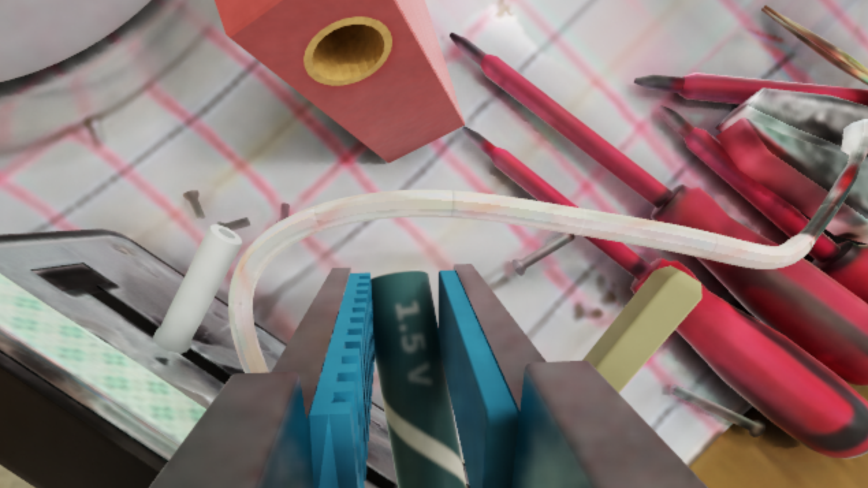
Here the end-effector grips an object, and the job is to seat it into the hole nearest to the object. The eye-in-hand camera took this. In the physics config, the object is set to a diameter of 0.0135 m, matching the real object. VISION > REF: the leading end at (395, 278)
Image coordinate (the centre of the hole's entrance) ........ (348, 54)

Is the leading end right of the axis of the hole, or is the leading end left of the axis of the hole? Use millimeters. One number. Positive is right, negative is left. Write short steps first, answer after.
Leading end at (395, 278), hole at (348, 54)
Gap along the axis ≈ 44.5 mm
Pushed straight in, it lands at (326, 67)
Its miss has a component of 25.7 px left
Scale that way ≈ 5.01 px/mm
Offset = 25.7 / 5.01 = 5.1 mm
So: -5.1

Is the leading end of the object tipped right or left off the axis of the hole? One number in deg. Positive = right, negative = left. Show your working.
Leading end at (395, 278)
30 mm back along its center line: (421, 424)
If it were straight, that would be at (441, 419)
The difference has a component of 20.6 px left
At about 4.95 px/mm, that's 20.6 / 4.95 = 4.2 mm
Its rear end leans asin(4.2 / 30) = 8° that way, so its leading end points right
So: 8

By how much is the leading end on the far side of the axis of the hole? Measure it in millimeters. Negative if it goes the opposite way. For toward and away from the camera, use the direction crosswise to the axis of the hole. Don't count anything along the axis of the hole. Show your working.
Leading end at (395, 278), hole at (348, 54)
Gap along the axis ≈ 44.5 mm
Pushed straight in, it lands at (326, 67)
Its miss has a component of 5.1 px away from the camera
Scale that way ≈ 3.43 px/mm
Offset = 5.1 / 3.43 = 1.5 mm
So: 1.5

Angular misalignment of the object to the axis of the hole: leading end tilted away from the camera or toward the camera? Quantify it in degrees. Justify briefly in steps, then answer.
Leading end at (395, 278)
30 mm back along its center line: (421, 424)
If it were straight, that would be at (441, 419)
The difference has a component of 0.6 px toward the camera
At about 0.85 px/mm, that's 0.6 / 0.85 = 0.7 mm
Its rear end leans asin(0.7 / 30) = 1° that way, so its leading end points away from the camera
So: 1° away

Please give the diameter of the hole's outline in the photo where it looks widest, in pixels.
76

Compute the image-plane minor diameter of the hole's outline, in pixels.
52

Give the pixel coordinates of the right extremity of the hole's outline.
(384, 41)

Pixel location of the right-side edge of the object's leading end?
(428, 271)

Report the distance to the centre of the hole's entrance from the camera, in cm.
10.6 cm

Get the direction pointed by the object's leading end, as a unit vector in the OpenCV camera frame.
[-0.18, -0.98, 0.01]

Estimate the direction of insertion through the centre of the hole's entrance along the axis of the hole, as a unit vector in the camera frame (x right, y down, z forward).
[-0.31, -0.95, 0.00]
